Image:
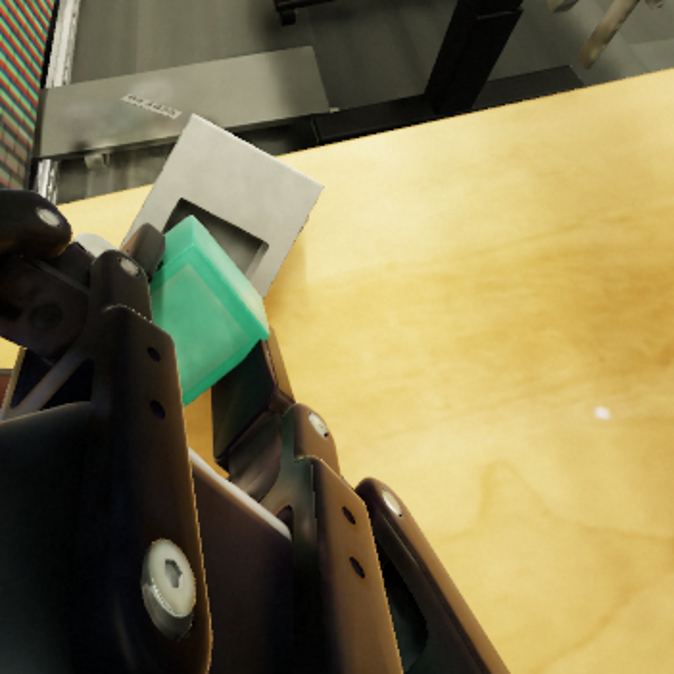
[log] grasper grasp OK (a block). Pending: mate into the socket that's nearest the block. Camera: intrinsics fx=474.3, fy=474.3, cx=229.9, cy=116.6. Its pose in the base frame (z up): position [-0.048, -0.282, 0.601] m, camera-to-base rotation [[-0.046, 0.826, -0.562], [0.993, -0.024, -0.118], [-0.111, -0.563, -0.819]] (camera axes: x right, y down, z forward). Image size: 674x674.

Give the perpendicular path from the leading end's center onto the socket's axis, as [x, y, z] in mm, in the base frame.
[1.3, 4.1, -1.6]
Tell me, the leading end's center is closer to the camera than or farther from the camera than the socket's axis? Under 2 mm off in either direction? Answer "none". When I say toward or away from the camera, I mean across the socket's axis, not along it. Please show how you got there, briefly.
Leading end at [185, 287], socket at [202, 262]
Gap along the axis ≈ 32.2 mm
Pushed straight in, it lands at [191, 257]
Its miss has a component of 3.2 px closer to the camera
Scale that way ≈ 2.62 px/mm
Offset = 3.2 / 2.62 = 1.2 mm
Final answer: none
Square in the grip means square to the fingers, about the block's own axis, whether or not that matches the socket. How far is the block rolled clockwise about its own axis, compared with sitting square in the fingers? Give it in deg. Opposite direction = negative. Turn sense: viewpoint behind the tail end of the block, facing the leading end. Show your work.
Across its leading end, its midline runs from [143, 321] to [227, 254]
Square in the fingers, that would run from [150, 327] to [221, 248]
So it's rolled about 10° clockwise
Final answer: 10
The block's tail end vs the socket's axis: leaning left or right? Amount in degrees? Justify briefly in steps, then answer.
Leading end at [185, 287]
20 mm back along its center line: [182, 318]
If it were straight, that would be at [180, 314]
The difference has a component of 2.5 px right
At about 3.69 px/mm, that's 2.5 / 3.69 = 0.7 mm
Its tail end leans asin(0.7 / 20) = 2° that way, so its leading end points left
Final answer: Right, 2 deg
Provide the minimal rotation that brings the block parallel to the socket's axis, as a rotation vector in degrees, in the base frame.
[1, -3, 0]
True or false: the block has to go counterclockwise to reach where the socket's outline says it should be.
True.
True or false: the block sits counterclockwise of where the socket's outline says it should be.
False.
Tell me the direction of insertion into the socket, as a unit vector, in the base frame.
[-0.56, -0.14, -0.82]
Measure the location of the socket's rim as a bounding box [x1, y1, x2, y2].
[134, 195, 270, 328]
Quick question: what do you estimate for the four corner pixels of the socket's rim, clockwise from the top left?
[180, 195], [270, 244], [224, 328], [134, 280]
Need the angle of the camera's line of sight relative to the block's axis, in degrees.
23 deg
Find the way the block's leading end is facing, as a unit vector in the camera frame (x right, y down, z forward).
[-0.05, -0.05, 1.00]
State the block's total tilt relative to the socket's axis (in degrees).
3 deg
